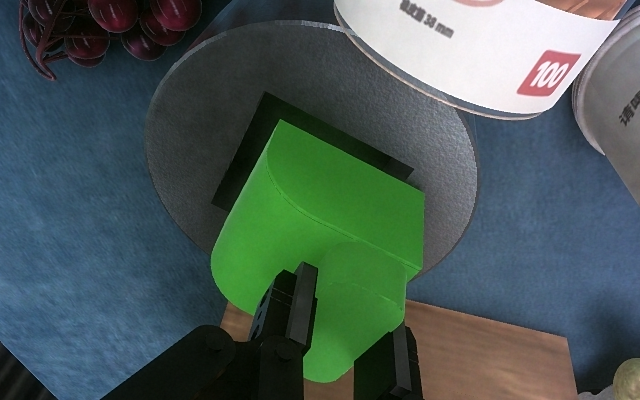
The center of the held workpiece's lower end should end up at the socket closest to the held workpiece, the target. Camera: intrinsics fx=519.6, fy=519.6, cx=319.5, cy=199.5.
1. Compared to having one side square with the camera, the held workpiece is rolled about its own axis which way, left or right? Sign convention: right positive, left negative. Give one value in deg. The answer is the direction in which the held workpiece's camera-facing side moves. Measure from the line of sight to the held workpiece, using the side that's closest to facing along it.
16

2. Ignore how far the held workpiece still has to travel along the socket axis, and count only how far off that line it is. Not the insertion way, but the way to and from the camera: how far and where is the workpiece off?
6 mm too far from the camera

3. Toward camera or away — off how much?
6 mm away from the camera.

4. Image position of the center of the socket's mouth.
(305, 187)

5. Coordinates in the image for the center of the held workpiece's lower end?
(318, 207)

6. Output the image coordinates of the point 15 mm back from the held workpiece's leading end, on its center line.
(311, 233)

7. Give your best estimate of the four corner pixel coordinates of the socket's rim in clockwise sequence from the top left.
(263, 90), (414, 168), (338, 263), (210, 203)

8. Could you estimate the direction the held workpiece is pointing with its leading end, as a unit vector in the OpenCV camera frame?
[0.17, -0.65, 0.74]

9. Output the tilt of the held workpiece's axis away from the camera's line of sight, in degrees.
43°

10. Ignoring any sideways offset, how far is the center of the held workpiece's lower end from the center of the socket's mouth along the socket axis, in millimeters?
3 mm

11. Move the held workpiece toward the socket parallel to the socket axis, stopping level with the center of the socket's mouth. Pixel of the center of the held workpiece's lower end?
(319, 203)
